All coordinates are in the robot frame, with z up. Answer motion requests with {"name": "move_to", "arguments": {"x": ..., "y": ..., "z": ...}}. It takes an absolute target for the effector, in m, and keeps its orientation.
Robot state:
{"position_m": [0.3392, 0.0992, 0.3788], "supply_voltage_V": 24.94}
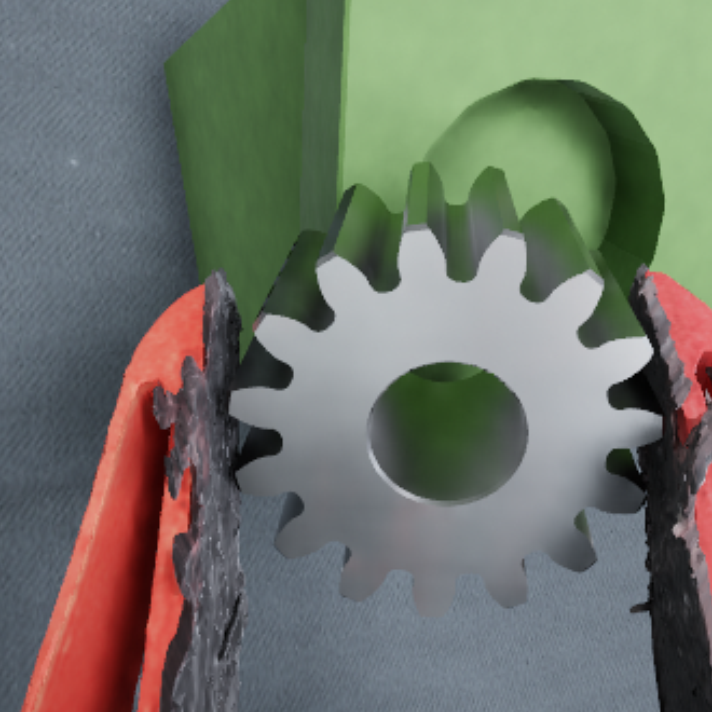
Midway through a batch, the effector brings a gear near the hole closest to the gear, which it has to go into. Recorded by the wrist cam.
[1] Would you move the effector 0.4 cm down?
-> {"name": "move_to", "arguments": {"x": 0.3392, "y": 0.0992, "z": 0.3748}}
